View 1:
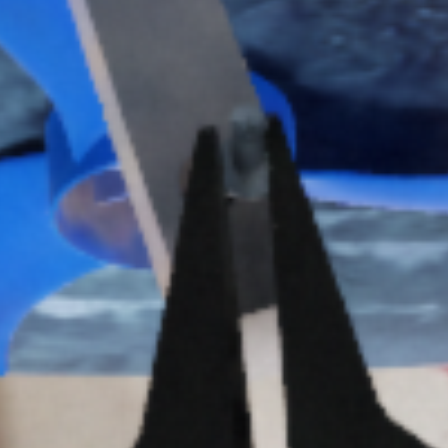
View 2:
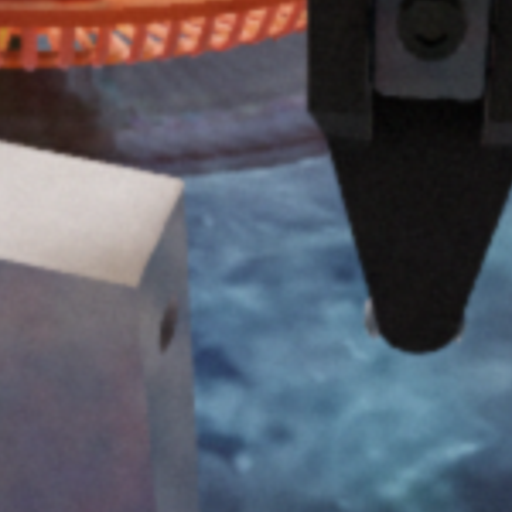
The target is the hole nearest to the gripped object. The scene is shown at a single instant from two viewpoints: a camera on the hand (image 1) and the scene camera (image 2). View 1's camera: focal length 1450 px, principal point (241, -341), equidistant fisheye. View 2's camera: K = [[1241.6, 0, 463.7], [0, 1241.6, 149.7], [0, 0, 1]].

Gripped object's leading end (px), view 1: (247, 176)
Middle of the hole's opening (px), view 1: (210, 180)
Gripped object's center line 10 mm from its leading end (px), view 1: (249, 123)
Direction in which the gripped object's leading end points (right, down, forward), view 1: [-0.01, 0.74, 0.67]
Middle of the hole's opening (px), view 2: (169, 322)
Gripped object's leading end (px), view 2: (365, 305)
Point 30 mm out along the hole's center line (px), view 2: (430, 377)
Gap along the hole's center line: 21.9 mm
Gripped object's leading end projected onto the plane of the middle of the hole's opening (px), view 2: (164, 263)
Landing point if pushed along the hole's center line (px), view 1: (244, 266)

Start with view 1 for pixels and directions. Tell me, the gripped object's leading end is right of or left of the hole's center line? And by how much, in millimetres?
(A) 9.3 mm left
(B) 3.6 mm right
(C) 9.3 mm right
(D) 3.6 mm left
B

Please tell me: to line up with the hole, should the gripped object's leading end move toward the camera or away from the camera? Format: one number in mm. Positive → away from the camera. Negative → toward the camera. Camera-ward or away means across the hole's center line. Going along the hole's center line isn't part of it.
10.1

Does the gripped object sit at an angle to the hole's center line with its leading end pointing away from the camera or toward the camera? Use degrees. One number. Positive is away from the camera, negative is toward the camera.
-2
